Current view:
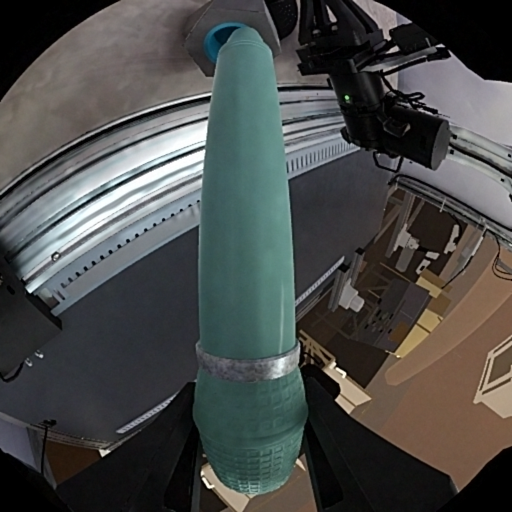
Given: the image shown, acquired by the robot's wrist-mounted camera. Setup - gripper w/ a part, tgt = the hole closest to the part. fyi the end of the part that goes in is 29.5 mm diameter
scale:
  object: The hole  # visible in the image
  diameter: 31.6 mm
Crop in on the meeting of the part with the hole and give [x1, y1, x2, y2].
[130, 0, 360, 230]
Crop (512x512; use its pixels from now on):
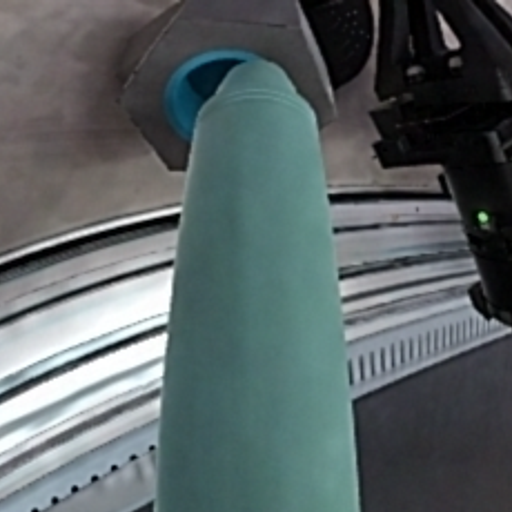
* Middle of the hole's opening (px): [227, 102]
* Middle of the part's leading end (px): [256, 82]
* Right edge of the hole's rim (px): [281, 107]
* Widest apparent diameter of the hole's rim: 109 px
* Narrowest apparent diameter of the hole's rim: 85 px
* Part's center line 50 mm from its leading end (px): [254, 183]
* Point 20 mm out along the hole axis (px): [222, 129]
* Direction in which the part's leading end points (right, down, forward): [-0.02, -1.00, 0.08]
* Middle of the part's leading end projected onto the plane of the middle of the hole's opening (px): [256, 78]
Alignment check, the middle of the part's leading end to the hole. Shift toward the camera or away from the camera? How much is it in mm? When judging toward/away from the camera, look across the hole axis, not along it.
Away, 9.4 mm
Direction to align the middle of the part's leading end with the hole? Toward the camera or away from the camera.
Away
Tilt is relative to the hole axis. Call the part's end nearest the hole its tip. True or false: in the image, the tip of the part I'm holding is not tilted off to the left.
False
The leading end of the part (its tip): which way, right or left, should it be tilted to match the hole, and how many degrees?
Right, 2°
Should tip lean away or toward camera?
away
